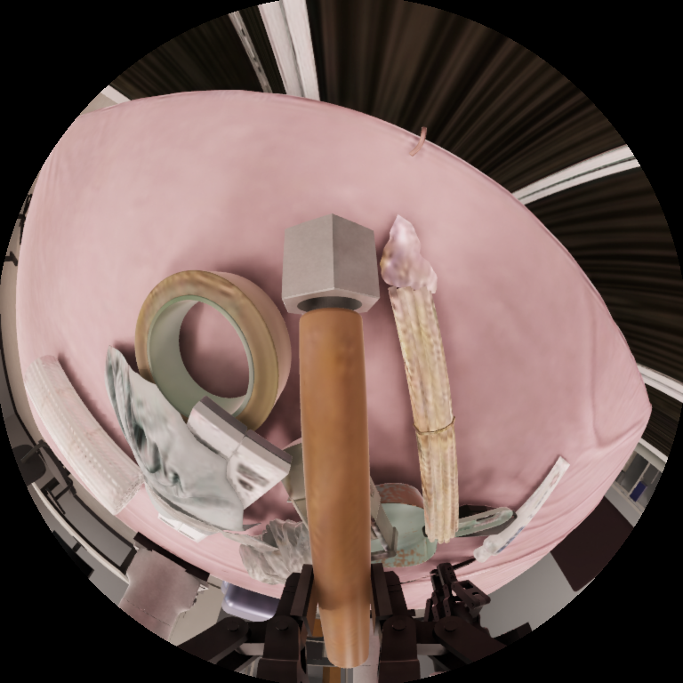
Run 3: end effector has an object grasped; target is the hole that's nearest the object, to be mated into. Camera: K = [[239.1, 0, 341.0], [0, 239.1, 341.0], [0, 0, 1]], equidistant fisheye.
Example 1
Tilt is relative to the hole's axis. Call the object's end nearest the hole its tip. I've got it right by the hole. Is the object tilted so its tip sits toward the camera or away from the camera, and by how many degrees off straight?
Tip away from the camera, 6.0°

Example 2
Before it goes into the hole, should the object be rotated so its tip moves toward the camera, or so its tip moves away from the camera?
It should be rotated so its tip moves toward the camera.
